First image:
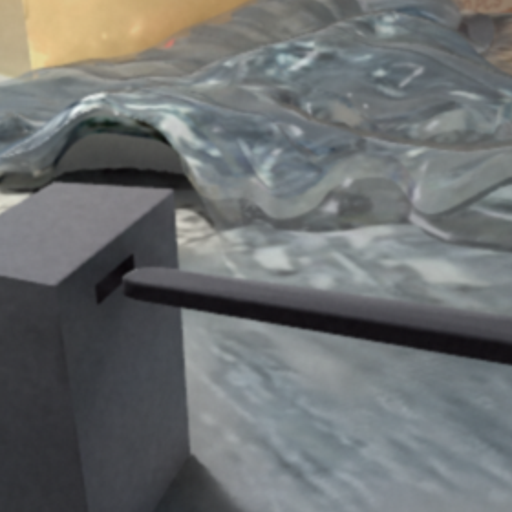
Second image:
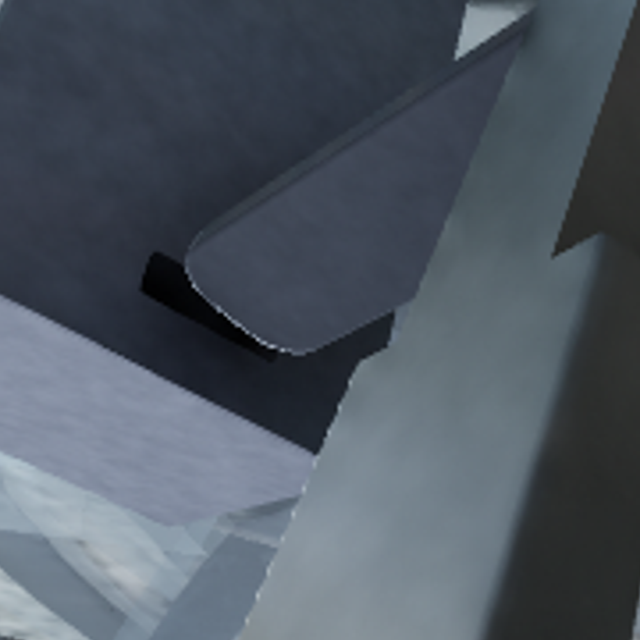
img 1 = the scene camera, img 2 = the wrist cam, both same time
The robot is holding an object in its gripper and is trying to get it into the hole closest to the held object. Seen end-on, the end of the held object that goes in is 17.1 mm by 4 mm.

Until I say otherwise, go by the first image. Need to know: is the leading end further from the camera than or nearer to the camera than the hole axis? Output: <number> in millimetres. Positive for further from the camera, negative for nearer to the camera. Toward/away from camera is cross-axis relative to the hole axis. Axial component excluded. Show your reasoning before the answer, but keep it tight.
The first image: leading end at (128, 279), hole at (115, 278)
The second image: leading end at (233, 303), hole at (215, 307)
Let g be the gap along the axis, d the offset away from the first image's camera, and s the offset downward in the first image
s ≈ -0.2 mm
In the first image it looks 2.8 mm out along the axis: 0.89 g + 0.46 d = 2.8
In the second image it looks 0.3 mm across the axis (down is positive): -0.96 d - 0.28 s = 0.3
Solving: g = 3.3 mm, d = -0.3 mm
Answer: -0.3

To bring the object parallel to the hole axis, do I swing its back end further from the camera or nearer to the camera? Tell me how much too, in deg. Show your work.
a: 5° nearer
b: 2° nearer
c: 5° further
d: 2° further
If it were straight, the object would be seen about 64° from end-on
It's seen about 69° from end-on
Its back end leans 69 - 64 = 5° further from the camera, so its leading end points nearer to the camera
Answer: a

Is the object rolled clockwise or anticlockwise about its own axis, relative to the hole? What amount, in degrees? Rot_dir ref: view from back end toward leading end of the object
Clockwise, 14°

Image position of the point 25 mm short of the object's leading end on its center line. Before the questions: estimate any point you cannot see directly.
(246, 298)

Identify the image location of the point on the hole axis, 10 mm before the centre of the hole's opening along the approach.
(157, 285)

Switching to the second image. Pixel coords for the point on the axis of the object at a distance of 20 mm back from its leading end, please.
(341, 241)

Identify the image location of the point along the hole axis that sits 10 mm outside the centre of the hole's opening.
(271, 285)

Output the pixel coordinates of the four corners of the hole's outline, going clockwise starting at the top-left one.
(152, 248), (286, 322), (275, 364), (137, 291)

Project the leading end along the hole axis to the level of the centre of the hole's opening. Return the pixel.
(215, 310)

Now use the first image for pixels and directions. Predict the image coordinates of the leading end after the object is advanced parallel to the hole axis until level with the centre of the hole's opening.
(115, 277)
